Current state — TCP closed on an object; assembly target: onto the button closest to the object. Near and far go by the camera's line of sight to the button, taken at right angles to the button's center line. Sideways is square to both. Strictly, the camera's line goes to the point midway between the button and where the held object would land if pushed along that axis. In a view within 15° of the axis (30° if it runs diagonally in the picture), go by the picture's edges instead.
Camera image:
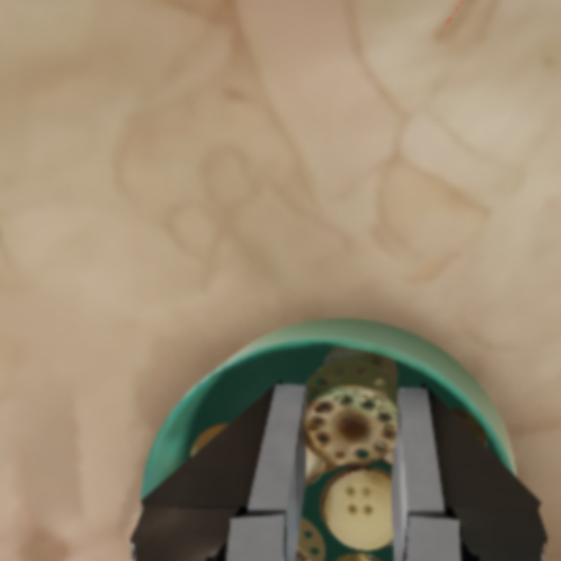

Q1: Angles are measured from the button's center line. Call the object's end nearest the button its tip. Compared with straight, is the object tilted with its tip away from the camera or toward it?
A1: It's tilted with its tip toward the camera.

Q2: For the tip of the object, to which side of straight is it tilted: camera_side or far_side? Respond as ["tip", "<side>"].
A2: ["tip", "camera_side"]

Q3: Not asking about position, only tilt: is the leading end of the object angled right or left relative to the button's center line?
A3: Left

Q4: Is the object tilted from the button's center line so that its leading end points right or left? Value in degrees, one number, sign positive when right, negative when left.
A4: -12.5

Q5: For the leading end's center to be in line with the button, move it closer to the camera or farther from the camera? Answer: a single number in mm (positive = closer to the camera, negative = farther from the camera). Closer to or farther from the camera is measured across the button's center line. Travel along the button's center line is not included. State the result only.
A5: 1.9

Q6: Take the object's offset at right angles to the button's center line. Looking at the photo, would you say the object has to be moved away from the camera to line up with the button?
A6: No

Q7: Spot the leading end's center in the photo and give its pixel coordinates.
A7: (351, 398)

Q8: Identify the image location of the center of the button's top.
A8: (358, 377)

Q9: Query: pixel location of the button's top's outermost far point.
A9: (344, 410)

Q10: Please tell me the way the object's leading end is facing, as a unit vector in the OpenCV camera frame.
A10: [-0.08, -0.44, 0.89]

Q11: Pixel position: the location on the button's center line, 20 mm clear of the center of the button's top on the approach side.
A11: (343, 412)

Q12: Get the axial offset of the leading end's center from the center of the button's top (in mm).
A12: 7.9 mm

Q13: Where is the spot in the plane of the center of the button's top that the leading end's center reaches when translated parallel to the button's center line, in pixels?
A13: (356, 385)

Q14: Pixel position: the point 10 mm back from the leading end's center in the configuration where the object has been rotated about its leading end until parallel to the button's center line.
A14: (342, 416)
